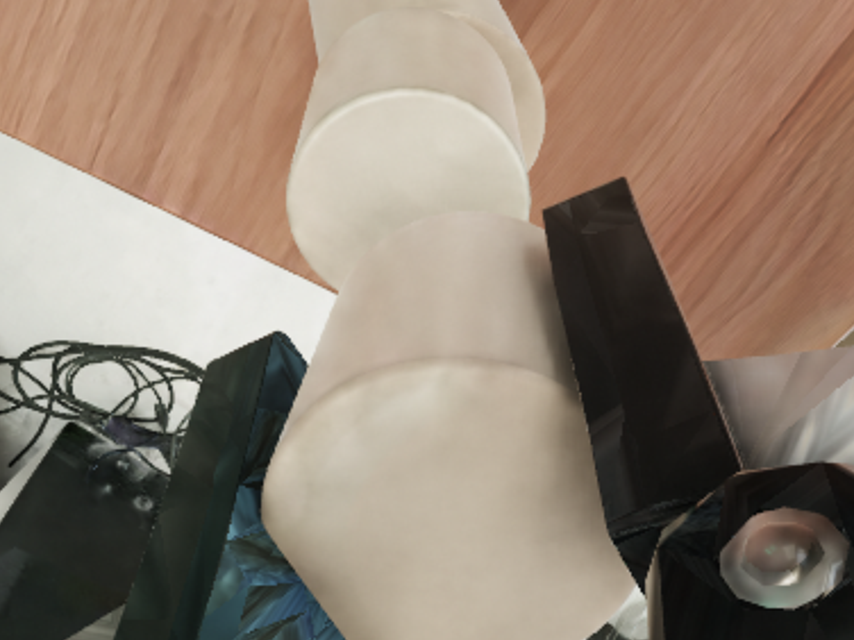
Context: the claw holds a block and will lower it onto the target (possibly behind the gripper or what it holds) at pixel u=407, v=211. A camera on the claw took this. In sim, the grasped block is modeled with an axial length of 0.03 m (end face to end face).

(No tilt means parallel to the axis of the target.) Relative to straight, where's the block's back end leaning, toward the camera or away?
It's leaning toward the camera.
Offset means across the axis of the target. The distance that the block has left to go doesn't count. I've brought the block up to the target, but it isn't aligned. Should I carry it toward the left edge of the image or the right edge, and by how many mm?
The left edge, 6.8 mm
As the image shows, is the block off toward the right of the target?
Yes
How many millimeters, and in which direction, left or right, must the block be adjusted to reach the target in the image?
6.8 mm, left
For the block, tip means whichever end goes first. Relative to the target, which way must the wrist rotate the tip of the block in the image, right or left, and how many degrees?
Left, 4 degrees
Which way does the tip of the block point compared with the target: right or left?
Right
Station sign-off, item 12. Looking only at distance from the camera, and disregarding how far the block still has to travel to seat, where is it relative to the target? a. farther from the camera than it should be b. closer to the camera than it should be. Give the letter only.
a
